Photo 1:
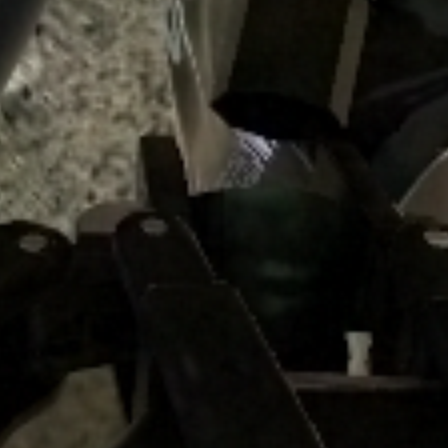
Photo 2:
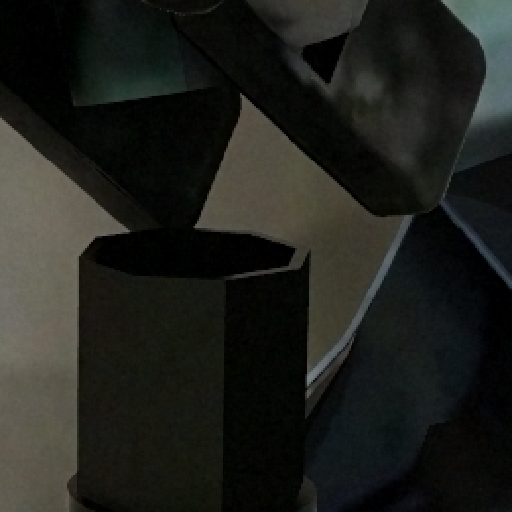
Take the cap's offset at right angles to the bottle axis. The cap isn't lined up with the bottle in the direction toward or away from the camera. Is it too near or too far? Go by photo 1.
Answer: Too far
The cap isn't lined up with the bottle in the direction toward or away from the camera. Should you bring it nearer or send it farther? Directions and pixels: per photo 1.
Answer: Nearer
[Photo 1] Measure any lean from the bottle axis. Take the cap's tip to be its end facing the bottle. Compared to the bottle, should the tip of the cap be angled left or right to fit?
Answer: Right.
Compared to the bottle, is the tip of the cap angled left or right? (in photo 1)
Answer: Left.
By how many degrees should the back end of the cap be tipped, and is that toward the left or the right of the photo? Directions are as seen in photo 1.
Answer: 13°, toward the left.
